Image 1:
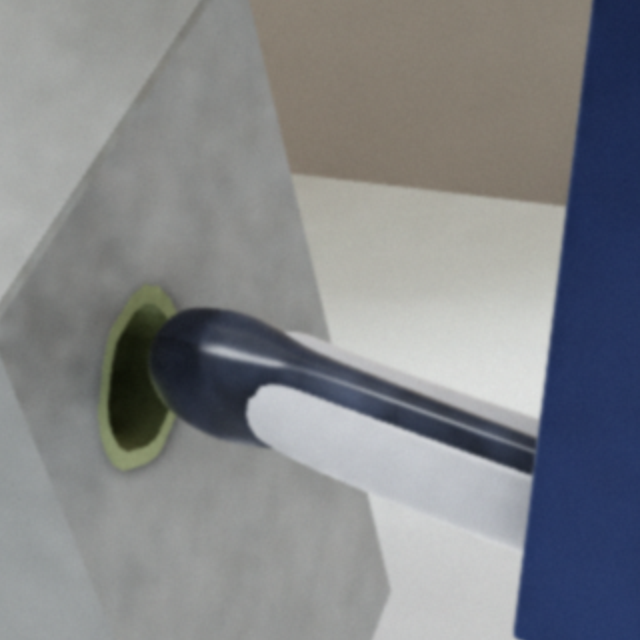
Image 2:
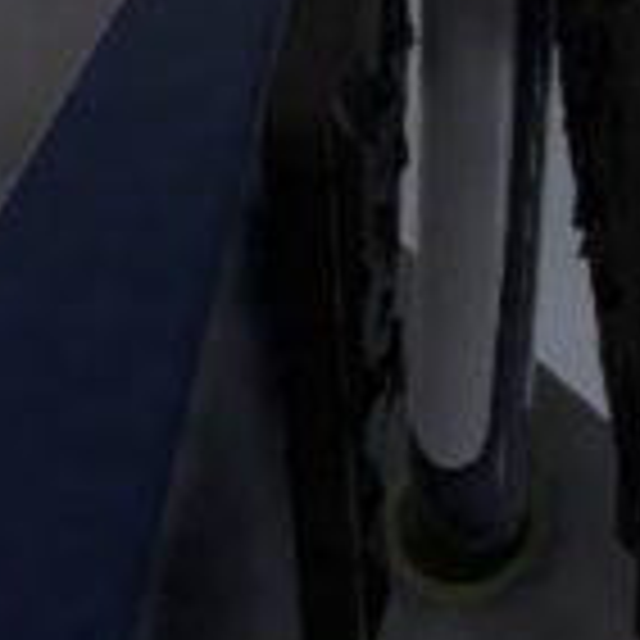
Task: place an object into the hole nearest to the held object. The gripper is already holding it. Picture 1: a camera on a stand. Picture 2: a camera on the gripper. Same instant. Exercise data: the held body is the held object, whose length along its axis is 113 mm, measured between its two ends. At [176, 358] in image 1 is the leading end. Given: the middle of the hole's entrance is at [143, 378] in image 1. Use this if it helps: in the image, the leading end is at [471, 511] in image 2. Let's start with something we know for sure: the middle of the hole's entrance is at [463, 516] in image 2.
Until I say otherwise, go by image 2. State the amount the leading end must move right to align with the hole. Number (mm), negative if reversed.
-1
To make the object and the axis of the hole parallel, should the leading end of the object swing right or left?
Right
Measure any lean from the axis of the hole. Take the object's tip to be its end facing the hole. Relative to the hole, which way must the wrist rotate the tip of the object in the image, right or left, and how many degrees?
Right, 15 degrees
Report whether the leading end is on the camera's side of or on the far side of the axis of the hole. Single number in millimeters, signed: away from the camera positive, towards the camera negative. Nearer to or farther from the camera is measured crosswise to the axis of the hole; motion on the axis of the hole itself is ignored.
-3
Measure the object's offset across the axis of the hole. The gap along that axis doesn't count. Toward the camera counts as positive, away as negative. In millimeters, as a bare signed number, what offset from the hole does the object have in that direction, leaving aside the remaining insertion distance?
3
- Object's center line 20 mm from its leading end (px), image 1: [374, 422]
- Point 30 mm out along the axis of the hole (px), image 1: [487, 431]
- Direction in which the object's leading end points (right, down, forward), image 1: [-0.82, -0.17, 0.54]
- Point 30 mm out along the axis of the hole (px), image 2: [361, 255]
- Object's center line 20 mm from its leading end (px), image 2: [472, 318]
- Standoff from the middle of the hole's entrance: 4 mm
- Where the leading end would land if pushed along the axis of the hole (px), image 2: [482, 540]
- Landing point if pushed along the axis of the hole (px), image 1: [136, 352]
